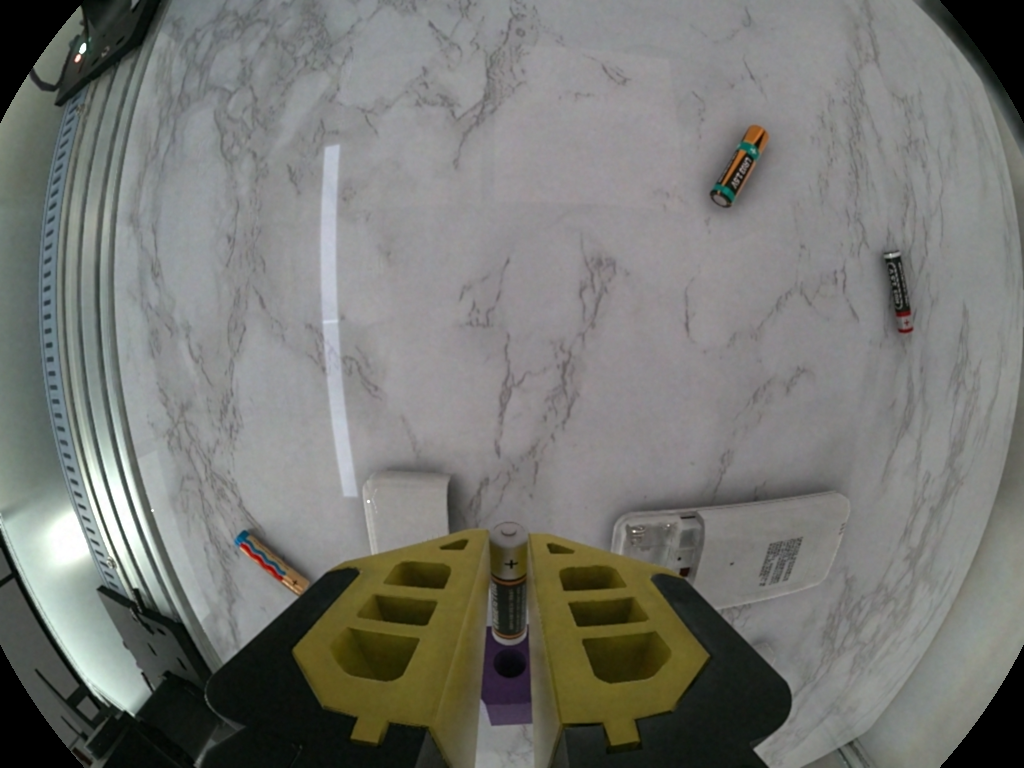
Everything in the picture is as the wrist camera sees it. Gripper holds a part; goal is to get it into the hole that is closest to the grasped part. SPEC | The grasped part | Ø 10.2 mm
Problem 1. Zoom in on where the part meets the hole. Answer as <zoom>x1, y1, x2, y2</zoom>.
<zoom>420, 510, 610, 700</zoom>
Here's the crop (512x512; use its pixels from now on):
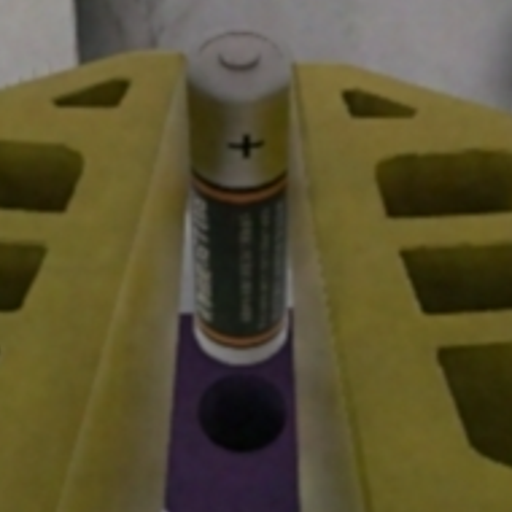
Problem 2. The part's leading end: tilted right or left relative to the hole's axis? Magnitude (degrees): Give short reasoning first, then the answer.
Leading end at x=241, y=330
30 mm back along its center line: x=240, y=162
If it were straight, that would be at x=240, y=210
The difference has a component of 0.5 px left
At about 10.83 px/mm, that's 0.5 / 10.83 = 0.0 mm
Its tail end leans asin(0.0 / 30) = 0° that way
Answer: 0°
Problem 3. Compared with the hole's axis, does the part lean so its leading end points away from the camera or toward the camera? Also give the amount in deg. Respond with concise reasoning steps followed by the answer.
Leading end at x=241, y=330
30 mm back along its center line: x=240, y=162
If it were straight, that would be at x=240, y=210
The difference has a component of 50.7 px away from the camera
At about 8.99 px/mm, that's 50.7 / 8.99 = 5.6 mm
Its tail end leans asin(5.6 / 30) = 11° that way, so its leading end points toward the camera
Answer: Toward, 11°
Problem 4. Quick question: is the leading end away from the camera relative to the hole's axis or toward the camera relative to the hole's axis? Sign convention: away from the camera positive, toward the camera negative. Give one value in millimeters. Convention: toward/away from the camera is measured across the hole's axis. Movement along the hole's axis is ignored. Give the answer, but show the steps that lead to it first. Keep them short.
Leading end at x=241, y=330, hole at x=242, y=412
Gap along the axis ≈ 21.1 mm
Pushed straight in, it lands at x=241, y=388
Its miss has a component of 23.7 px away from the camera
Scale that way ≈ 6.87 px/mm
Offset = 23.7 / 6.87 = 3.4 mm
Answer: 3.4
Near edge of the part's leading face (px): x=241, y=367
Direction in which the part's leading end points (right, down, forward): [0.00, 0.93, 0.36]
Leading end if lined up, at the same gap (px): x=242, y=357
